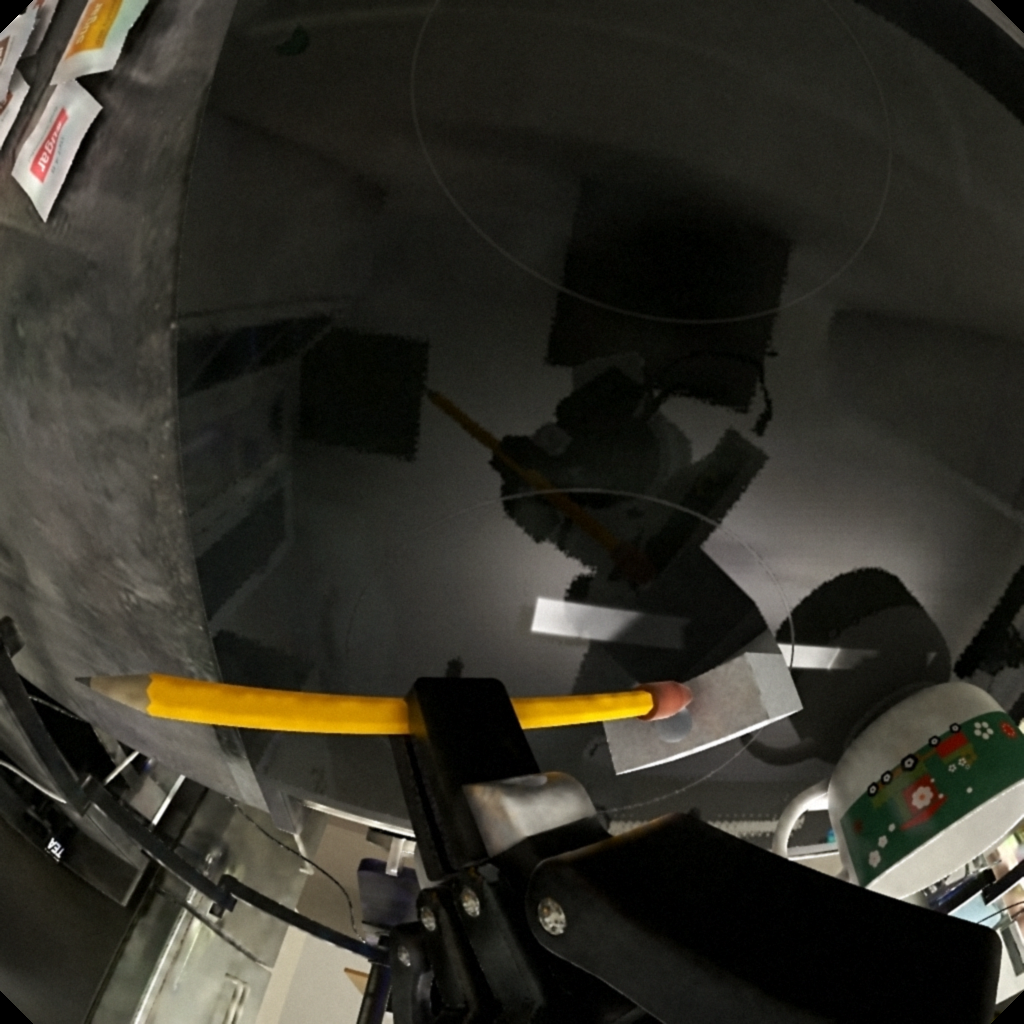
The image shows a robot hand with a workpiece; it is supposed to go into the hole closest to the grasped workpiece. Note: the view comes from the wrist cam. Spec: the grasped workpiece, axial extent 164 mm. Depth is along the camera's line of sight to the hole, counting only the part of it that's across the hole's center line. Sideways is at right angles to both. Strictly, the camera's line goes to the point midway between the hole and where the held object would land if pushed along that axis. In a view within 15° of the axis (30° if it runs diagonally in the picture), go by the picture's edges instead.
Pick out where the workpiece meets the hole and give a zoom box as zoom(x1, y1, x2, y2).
zoom(560, 610, 730, 780)
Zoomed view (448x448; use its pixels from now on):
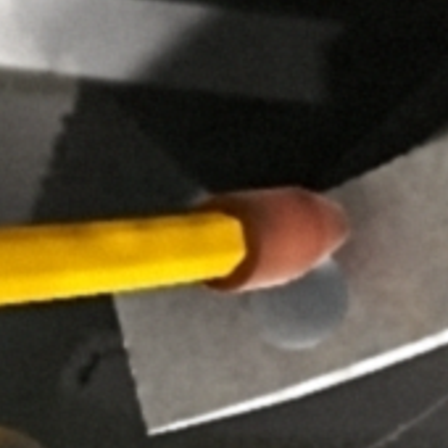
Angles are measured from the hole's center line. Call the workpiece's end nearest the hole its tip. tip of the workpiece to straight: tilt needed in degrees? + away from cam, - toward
+4°
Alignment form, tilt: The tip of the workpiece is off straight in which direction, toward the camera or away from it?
The tip is off straight by 4° toward the camera.
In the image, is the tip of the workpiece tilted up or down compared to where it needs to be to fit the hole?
up
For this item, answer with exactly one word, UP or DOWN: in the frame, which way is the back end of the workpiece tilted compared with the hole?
DOWN
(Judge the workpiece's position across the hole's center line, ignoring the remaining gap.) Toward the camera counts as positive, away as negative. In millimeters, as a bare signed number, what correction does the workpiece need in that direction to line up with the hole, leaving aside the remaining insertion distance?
-5.8
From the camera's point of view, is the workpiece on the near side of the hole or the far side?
The near side.
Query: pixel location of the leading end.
(325, 229)
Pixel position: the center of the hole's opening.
(298, 300)
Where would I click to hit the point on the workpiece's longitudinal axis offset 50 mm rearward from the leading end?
(50, 261)
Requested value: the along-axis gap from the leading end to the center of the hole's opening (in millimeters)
1.5 mm
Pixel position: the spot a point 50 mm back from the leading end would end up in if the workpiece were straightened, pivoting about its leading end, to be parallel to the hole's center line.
(76, 244)
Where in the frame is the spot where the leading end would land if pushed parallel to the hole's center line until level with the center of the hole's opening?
(331, 228)
